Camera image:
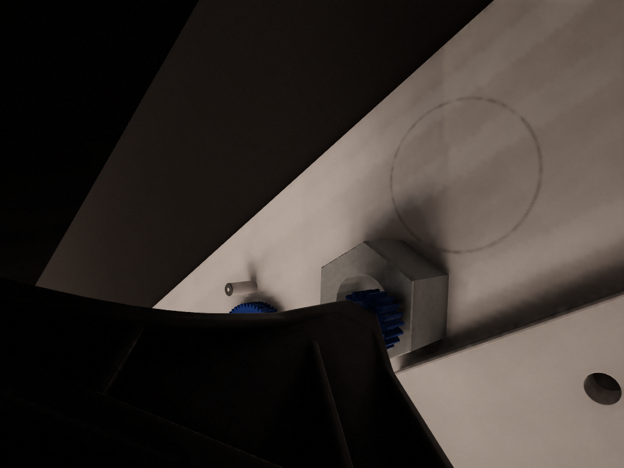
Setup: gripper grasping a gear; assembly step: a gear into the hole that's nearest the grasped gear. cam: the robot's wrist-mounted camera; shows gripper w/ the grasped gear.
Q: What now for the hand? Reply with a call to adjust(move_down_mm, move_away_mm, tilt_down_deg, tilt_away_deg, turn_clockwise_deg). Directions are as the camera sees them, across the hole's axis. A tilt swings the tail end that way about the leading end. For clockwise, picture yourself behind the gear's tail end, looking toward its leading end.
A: adjust(-6.3, 9.5, 1, 0, 0)
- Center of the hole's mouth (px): (361, 305)
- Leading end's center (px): (378, 319)
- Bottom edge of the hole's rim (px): (369, 338)
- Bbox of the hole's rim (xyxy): [336, 273, 388, 338]
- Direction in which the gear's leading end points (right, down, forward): [0.69, 0.01, 0.72]
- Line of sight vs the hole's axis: 38 deg
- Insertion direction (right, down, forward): [0.69, 0.00, 0.73]
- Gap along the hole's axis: 0.44 cm
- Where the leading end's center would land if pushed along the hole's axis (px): (384, 317)
